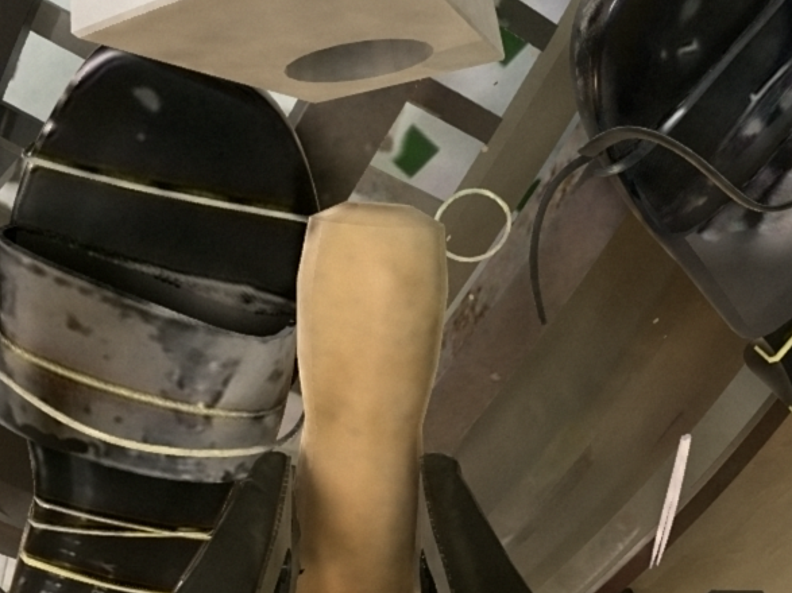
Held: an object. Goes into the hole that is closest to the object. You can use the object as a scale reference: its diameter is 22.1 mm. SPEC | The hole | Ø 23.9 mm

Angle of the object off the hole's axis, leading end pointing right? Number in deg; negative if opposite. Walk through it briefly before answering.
Leading end at [378, 204]
50 mm back along its center line: [357, 508]
If it were straight, that would be at [427, 516]
The difference has a component of 68.4 px left
At about 6.4 px/mm, that's 68.4 / 6.4 = 10.7 mm
Its rear end leans asin(10.7 / 50) = 12° that way, so its leading end points right
Answer: 12
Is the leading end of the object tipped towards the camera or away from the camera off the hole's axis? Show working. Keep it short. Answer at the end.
If it were straight, the object would be seen about 88° from end-on
It's seen about 93° from end-on
Its rear end leans 93 - 88 = 5° away from the camera, so its leading end points towards the camera
Answer: towards
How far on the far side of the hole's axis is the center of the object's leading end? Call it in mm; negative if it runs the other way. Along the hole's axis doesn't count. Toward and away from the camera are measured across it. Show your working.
Leading end at [378, 204], hole at [359, 62]
Gap along the axis ≈ 22.6 mm
Pushed straight in, it lands at [356, 56]
Its miss has a component of 6.3 px towards the camera
Scale that way ≈ 1.62 px/mm
Offset = 6.3 / 1.62 = 3.9 mm
Answer: -3.9
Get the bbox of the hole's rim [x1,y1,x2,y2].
[284, 39, 433, 82]
